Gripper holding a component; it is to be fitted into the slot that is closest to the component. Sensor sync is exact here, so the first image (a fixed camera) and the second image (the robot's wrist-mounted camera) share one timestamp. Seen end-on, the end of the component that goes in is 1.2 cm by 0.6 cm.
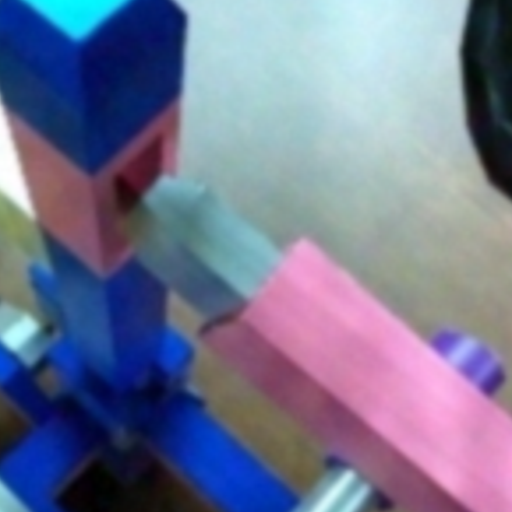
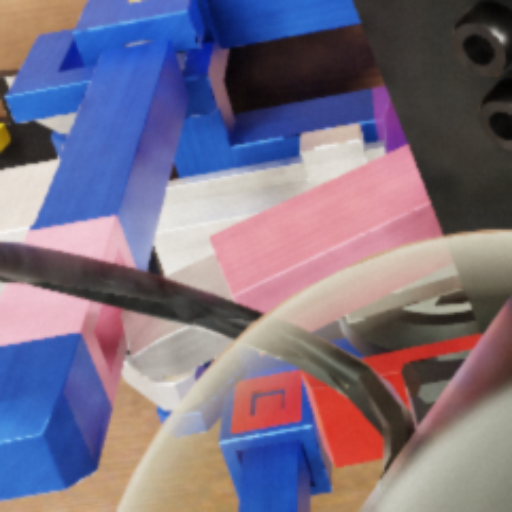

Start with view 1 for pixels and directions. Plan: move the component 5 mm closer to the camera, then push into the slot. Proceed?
Not yet. That move goes the wrong way. Tilt the component's tail end 18.1 degrees closer to the camera, pivoting on its leading end. Shift the component 5 mm farther from the camera. Then push it straight in.

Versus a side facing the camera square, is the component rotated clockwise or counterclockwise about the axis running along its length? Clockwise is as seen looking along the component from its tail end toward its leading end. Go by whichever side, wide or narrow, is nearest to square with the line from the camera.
clockwise

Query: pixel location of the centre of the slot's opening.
(138, 197)

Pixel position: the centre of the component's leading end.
(139, 200)

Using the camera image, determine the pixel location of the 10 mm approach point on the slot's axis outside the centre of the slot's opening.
(210, 258)

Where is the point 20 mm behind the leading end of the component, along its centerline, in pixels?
(294, 332)

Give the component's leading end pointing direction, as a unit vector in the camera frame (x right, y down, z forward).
[-0.77, -0.63, -0.09]

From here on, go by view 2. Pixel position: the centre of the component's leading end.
(130, 344)

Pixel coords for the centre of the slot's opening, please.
(113, 308)

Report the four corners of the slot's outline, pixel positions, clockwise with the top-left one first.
(116, 247), (131, 288), (111, 374), (93, 330)

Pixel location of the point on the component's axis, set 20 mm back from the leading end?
(283, 271)

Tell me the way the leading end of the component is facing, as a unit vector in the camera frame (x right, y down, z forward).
[-0.89, 0.41, -0.19]

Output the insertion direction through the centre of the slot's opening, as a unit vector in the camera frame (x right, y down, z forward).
[-0.98, 0.18, 0.02]

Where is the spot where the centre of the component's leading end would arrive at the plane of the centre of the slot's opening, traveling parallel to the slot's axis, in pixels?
(112, 347)

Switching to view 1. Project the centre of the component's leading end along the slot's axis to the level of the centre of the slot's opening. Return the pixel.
(123, 187)

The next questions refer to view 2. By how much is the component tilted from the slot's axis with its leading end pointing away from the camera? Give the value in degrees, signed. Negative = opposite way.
-9.8
